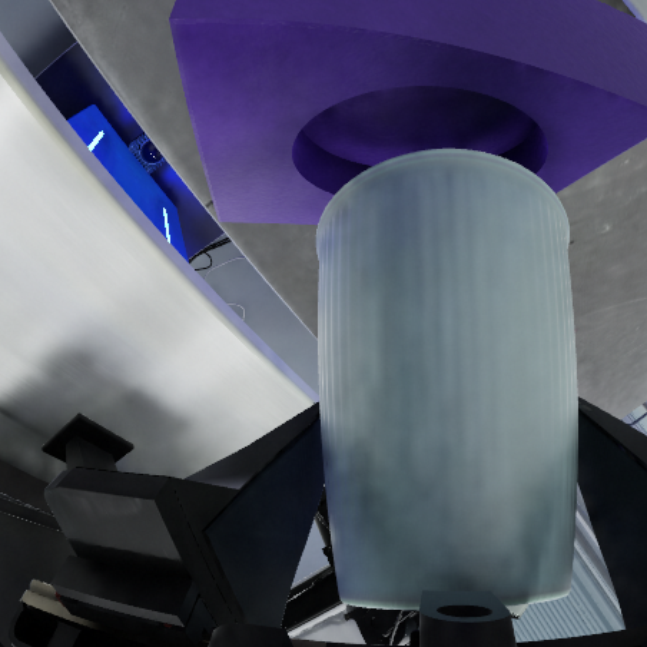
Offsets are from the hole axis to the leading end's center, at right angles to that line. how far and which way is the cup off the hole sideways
7 mm right
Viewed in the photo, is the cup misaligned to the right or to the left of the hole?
Right
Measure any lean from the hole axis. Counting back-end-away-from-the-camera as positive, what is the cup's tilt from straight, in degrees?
-24 degrees
